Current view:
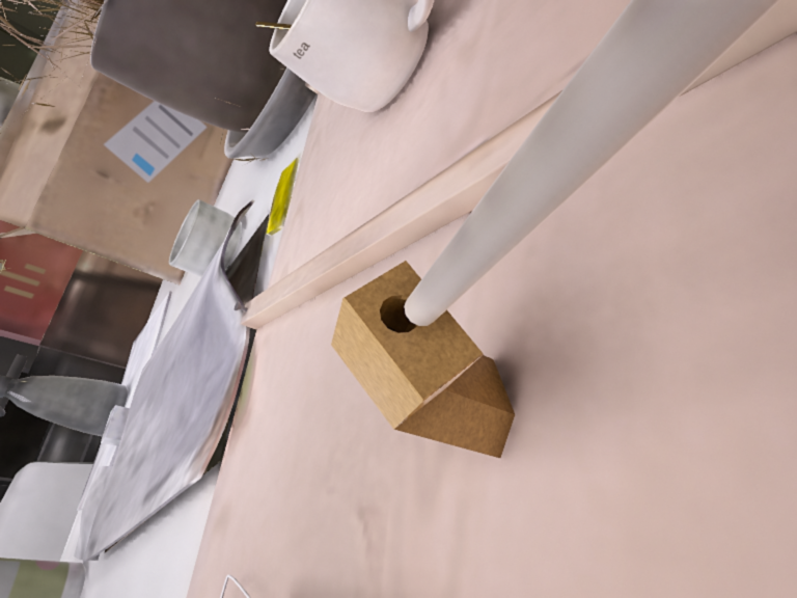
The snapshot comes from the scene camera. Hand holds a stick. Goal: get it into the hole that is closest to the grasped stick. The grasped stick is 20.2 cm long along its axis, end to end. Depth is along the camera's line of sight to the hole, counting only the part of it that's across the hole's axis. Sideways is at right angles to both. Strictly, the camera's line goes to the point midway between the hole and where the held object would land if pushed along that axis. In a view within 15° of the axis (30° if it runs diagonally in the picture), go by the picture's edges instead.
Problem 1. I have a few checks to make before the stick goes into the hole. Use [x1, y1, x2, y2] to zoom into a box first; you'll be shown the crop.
[340, 230, 500, 390]
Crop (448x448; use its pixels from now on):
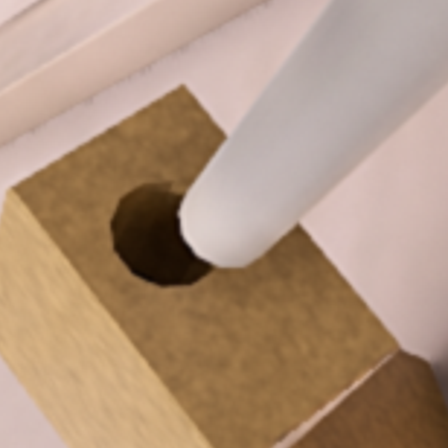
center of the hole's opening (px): (167, 233)
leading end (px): (224, 223)
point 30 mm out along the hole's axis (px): (268, 44)
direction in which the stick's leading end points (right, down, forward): [-0.32, 0.42, 0.85]
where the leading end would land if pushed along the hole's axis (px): (214, 239)
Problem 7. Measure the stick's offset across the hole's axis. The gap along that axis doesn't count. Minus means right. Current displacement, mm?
-4 mm
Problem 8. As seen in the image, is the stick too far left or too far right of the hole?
Too far right
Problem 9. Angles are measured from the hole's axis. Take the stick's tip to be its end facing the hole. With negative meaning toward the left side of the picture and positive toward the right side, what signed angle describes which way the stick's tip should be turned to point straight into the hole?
+6°
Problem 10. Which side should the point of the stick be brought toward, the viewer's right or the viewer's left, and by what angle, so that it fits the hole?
The viewer's right, 6°
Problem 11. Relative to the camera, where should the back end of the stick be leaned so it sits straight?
Toward the camera
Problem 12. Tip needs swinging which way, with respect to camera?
Away from the camera.
